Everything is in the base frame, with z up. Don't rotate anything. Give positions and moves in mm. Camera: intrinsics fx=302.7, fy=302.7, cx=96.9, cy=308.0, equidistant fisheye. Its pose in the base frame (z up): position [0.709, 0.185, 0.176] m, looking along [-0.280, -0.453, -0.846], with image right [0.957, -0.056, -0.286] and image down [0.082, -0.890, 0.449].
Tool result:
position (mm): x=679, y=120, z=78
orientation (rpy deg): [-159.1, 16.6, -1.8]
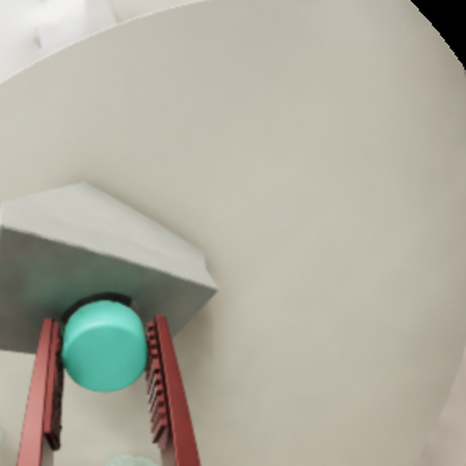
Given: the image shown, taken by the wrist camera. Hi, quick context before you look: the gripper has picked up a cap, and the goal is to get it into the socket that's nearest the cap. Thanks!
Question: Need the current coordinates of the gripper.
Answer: x=679, y=120, z=78
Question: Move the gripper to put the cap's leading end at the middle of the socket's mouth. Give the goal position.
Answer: x=675, y=123, z=70
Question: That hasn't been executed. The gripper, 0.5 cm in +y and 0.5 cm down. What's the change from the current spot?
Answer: x=0, y=5, z=-5
